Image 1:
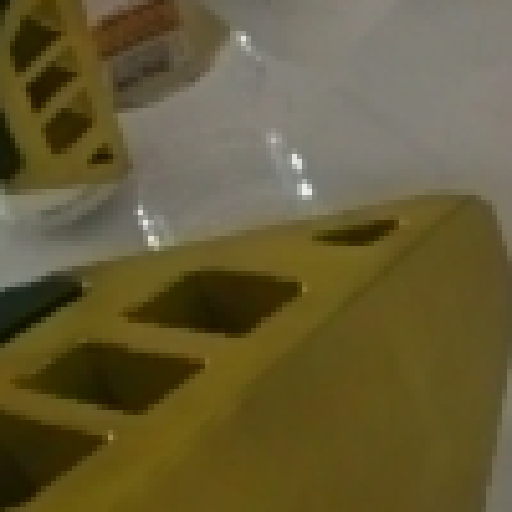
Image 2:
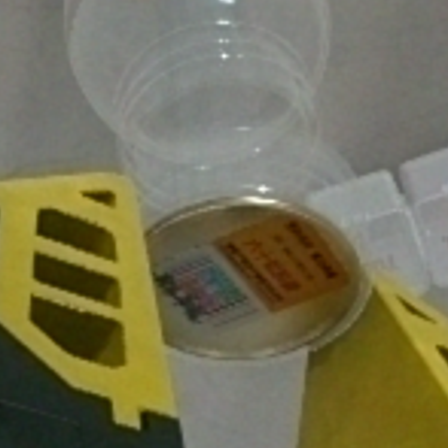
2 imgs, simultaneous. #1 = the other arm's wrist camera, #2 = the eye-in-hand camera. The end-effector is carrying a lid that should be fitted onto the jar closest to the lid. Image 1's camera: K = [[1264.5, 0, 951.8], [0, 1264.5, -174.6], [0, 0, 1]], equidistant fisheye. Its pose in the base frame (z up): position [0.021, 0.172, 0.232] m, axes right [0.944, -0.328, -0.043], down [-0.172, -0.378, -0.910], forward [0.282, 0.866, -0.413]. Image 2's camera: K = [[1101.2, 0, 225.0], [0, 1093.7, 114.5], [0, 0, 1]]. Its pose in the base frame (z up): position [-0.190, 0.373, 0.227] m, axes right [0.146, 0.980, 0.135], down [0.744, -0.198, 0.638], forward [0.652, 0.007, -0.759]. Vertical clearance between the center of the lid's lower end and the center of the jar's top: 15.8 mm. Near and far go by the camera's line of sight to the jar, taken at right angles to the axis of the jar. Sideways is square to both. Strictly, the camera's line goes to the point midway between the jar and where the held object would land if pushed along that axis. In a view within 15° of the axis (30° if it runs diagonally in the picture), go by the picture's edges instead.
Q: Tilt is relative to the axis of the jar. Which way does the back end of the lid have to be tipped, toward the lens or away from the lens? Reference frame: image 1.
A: Away from the lens

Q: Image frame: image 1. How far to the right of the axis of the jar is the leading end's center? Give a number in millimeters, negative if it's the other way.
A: -1.4

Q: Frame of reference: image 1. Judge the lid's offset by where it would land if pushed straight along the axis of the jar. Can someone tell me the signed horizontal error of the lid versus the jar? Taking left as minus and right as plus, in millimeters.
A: -1.4 mm

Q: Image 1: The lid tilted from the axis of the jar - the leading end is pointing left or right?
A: right

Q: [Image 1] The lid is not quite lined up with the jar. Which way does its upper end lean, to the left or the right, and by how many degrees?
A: To the left, 3°
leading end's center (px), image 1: (176, 106)
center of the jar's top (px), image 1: (211, 171)
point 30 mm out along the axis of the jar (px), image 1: (159, 41)
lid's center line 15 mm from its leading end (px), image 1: (147, 44)
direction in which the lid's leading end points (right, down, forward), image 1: [0.03, 0.86, 0.51]
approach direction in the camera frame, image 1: [0.04, 0.91, 0.41]
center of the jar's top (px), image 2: (224, 154)
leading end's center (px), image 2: (237, 213)
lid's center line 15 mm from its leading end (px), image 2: (241, 287)
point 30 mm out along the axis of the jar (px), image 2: (251, 290)
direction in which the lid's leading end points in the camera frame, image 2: [-0.03, -0.64, 0.77]
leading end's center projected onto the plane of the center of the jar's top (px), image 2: (223, 147)
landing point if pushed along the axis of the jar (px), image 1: (204, 172)

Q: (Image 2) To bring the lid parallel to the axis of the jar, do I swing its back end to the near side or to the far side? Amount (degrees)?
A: far side, 1 degree
